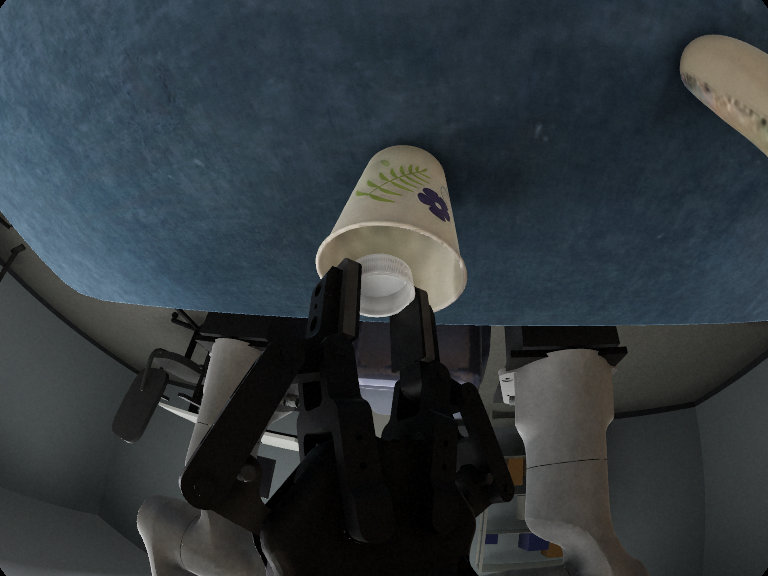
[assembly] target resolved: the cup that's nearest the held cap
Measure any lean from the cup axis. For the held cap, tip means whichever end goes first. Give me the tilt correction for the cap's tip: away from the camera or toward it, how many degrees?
Toward the camera, 5°
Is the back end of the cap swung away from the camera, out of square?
No
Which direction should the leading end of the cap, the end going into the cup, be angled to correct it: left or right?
right
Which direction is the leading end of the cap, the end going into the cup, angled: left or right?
left
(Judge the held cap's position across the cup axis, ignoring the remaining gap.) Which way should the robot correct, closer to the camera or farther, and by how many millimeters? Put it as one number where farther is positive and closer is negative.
+5 mm
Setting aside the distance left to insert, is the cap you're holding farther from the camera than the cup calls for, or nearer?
Nearer
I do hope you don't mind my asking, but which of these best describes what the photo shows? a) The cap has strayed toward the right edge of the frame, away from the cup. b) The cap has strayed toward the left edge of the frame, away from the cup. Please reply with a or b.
b
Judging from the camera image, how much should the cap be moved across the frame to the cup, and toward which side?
6 mm toward the right
